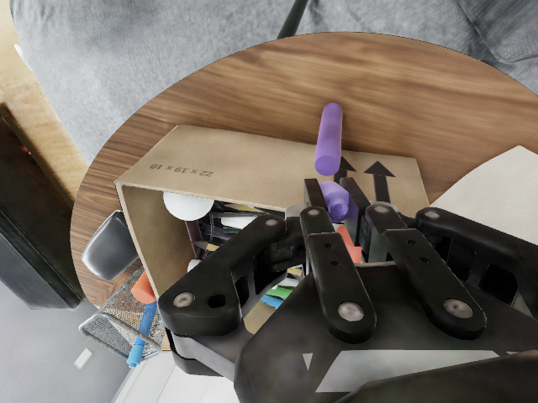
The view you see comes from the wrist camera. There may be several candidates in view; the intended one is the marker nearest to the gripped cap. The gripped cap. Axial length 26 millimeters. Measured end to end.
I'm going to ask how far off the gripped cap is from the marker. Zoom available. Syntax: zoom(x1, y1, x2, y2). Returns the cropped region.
zoom(280, 140, 390, 250)
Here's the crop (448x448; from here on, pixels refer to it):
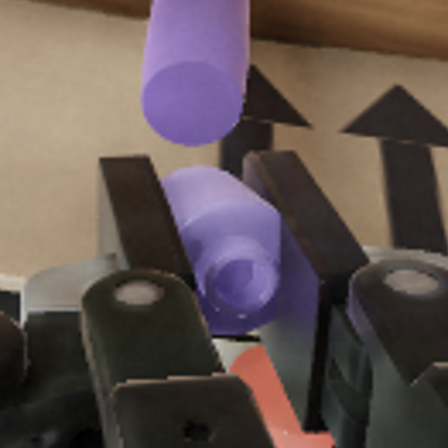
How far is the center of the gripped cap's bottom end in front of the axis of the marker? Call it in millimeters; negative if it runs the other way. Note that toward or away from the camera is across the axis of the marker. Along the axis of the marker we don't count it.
-2.5
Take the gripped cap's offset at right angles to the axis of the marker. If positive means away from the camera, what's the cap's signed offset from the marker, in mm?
+2.5 mm
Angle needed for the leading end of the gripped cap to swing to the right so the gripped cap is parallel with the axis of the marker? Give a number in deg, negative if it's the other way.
13
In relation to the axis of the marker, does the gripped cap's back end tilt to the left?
no
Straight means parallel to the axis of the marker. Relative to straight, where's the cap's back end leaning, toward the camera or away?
It's leaning toward the camera.
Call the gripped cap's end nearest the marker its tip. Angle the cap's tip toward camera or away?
toward
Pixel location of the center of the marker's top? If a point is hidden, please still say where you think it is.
(191, 104)
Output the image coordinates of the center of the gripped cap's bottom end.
(196, 219)
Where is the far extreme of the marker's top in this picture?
(185, 147)
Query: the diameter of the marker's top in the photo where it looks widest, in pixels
102 px
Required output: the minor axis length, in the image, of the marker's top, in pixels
87 px
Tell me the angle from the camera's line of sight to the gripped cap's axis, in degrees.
21°
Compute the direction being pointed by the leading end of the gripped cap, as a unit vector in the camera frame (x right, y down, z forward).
[-0.01, -0.33, 0.94]
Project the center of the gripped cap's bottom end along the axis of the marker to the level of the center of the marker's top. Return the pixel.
(208, 120)
